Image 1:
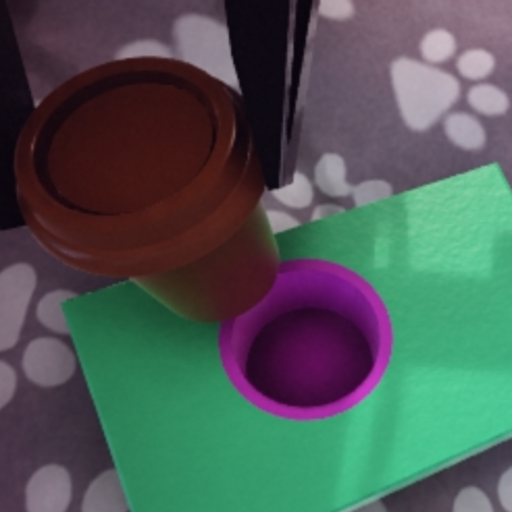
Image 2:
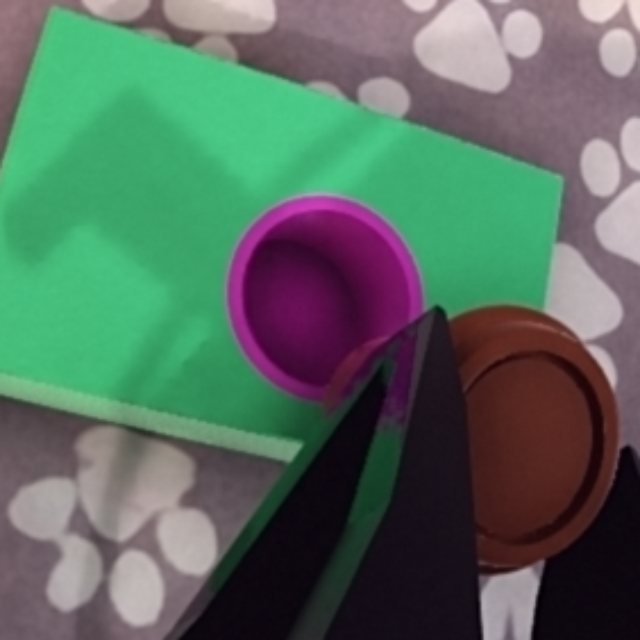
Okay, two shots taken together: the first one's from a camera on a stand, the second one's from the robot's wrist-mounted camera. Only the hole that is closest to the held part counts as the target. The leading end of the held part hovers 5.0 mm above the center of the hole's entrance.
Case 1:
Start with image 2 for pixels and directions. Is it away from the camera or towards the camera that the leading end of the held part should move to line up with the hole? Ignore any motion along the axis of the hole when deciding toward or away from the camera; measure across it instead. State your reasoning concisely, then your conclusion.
Image 2: leading end at (385, 410), hole at (328, 297)
Image 1: leading end at (221, 270), hole at (307, 336)
Let g be the gap along the axis, d the offset away from image 2's camera, and s the offset downward in image 2
s ≈ 16.8 mm
In image 2 it looks 0.5 mm out along the axis: 0.38 g + 0.91 d - 0.14 s = 0.5
In image 1 it looks 12.0 mm out along the axis: 0.3 g - 0.68 d + 0.67 s = 12.0
Solving: g = 4.9 mm, d = 1.1 mm
Answer: Towards

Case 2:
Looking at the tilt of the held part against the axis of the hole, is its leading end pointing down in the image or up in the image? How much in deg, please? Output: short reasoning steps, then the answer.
Leading end at (385, 410)
30 mm back along its center line: (517, 446)
If it were straight, that would be at (495, 391)
The difference has a component of 59.8 px down in the image
At about 9.18 px/mm, that's 59.8 / 9.18 = 6.5 mm
Its back end leans asin(6.5 / 30) = 13° that way, so its leading end points up in the image
Answer: Up, 13°
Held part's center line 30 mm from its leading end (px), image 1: (134, 150)
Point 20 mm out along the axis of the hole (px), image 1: (303, 294)
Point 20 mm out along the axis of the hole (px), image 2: (386, 270)
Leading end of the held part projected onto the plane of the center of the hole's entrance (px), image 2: (371, 413)
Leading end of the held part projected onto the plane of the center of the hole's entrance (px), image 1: (225, 282)
